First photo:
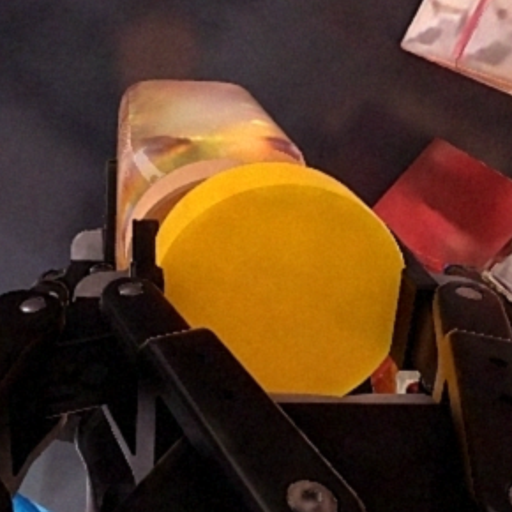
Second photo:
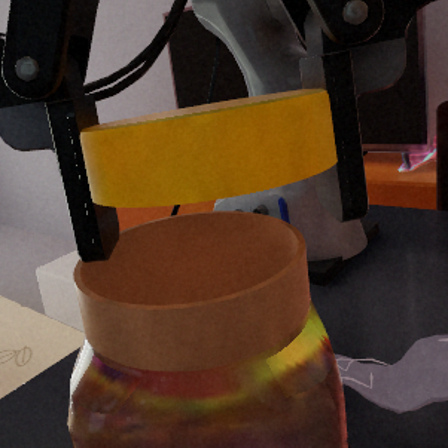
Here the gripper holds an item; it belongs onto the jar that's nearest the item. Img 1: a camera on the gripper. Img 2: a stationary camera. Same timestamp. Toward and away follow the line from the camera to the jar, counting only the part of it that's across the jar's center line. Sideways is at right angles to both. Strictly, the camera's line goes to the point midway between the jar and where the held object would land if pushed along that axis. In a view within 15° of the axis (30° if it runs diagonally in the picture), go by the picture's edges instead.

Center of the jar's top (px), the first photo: [222, 266]
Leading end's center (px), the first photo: [265, 275]
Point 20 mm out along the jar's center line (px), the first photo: [235, 306]
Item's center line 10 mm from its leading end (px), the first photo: [274, 294]
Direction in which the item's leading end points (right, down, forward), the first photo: [-0.01, -0.28, 0.96]
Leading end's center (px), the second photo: [211, 172]
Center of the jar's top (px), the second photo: [188, 248]
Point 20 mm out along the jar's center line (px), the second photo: [176, 166]
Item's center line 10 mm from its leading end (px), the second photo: [204, 132]
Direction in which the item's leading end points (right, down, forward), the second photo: [0.17, 0.98, 0.14]
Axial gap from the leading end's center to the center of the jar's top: 16.0 mm
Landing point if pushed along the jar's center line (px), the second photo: [220, 234]
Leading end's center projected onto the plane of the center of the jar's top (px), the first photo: [252, 246]
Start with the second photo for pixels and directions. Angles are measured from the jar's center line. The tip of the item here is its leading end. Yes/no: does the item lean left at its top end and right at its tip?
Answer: yes
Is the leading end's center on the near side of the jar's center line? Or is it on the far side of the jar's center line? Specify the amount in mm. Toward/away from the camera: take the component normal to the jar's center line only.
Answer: 6.1 mm to the far side
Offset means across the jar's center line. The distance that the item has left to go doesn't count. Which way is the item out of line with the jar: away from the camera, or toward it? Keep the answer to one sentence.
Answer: It is out of line away from the camera.
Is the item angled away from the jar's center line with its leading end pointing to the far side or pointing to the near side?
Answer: Near side
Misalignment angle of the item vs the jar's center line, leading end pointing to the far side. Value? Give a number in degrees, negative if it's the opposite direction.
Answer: -4
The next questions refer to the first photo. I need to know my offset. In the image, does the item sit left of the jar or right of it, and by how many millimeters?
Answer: Right of it, 9.7 mm
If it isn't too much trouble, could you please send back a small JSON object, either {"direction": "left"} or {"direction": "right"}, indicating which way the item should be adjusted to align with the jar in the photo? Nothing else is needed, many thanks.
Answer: {"direction": "left"}
